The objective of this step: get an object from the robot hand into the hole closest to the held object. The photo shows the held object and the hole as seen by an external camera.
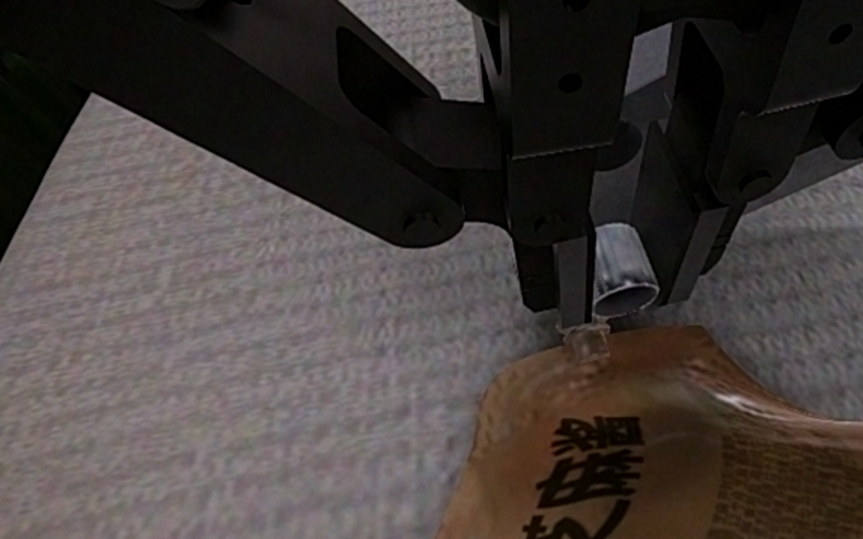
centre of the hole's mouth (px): (610, 147)
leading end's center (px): (603, 240)
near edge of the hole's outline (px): (602, 124)
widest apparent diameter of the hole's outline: 68 px
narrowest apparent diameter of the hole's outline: 46 px
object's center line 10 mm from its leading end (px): (616, 278)
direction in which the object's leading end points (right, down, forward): [-0.24, -0.85, 0.47]
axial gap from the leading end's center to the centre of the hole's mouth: 26.9 mm
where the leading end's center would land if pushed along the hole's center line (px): (575, 158)
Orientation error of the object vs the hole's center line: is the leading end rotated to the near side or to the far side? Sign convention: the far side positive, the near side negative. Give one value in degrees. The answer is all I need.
-6.8
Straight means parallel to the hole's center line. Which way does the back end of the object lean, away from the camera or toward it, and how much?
Away from the camera, 6.8 degrees.
